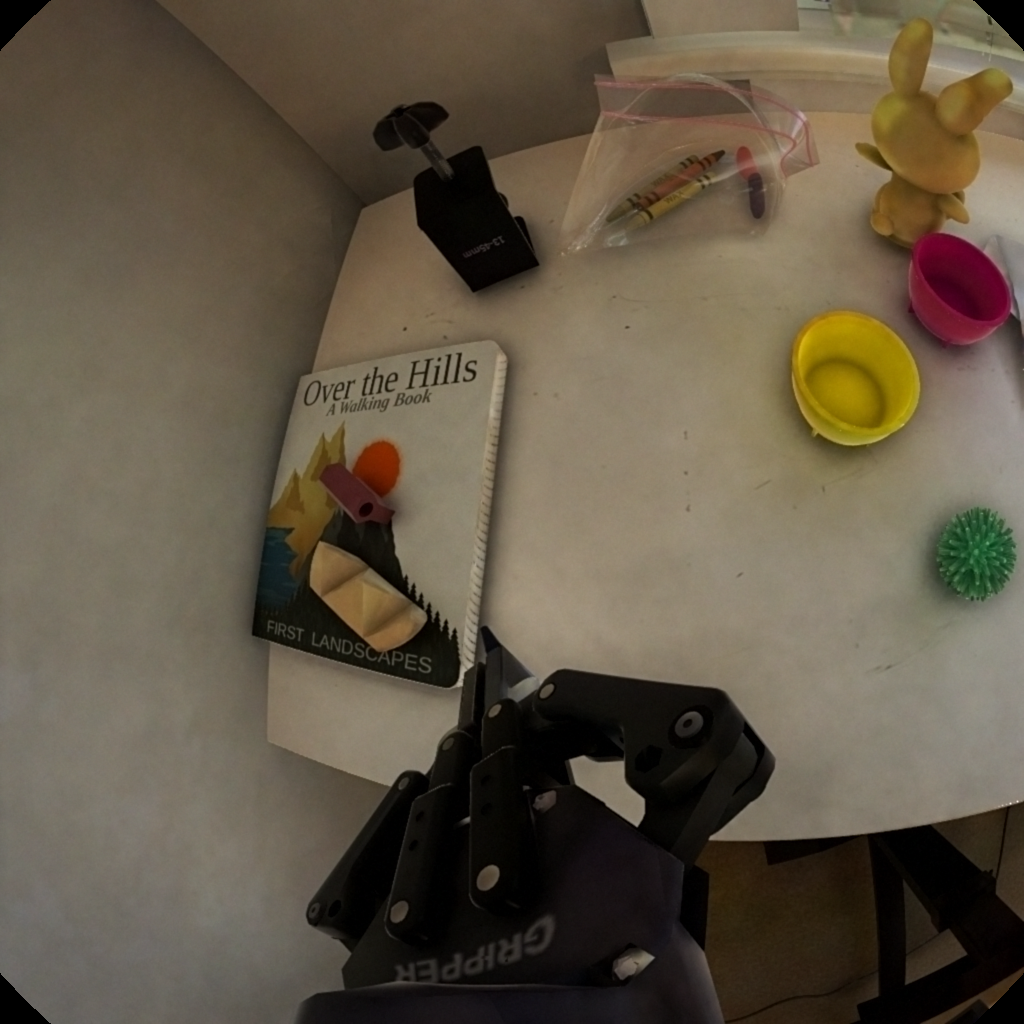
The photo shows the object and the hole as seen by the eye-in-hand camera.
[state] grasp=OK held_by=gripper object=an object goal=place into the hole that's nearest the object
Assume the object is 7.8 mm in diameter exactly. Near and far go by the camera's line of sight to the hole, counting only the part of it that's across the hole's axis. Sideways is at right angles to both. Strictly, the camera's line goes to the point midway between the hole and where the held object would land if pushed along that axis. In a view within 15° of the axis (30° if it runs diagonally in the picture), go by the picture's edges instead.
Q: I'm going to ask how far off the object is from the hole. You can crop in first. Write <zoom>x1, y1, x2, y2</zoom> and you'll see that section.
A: <zoom>340, 450, 550, 660</zoom>
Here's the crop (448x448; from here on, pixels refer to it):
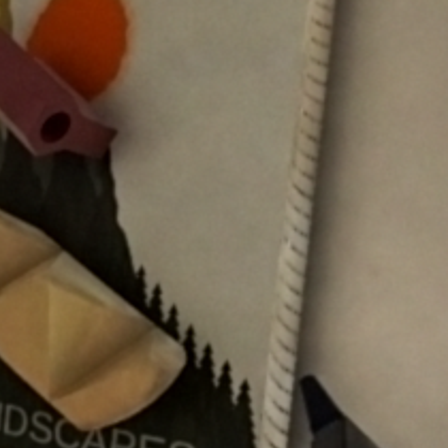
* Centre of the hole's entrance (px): (55, 127)
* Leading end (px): (306, 378)
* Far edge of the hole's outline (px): (63, 136)
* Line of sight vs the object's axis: 59.4°
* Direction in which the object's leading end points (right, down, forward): [-0.40, -0.64, 0.66]
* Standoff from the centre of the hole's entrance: 87 mm
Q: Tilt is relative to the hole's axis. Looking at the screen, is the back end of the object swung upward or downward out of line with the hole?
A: downward
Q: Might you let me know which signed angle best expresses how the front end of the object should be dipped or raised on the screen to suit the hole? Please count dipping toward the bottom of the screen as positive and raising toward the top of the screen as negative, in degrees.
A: +19.0°
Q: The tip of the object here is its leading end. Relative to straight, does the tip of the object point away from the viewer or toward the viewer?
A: away
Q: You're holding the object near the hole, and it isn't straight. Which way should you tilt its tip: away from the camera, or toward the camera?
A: toward
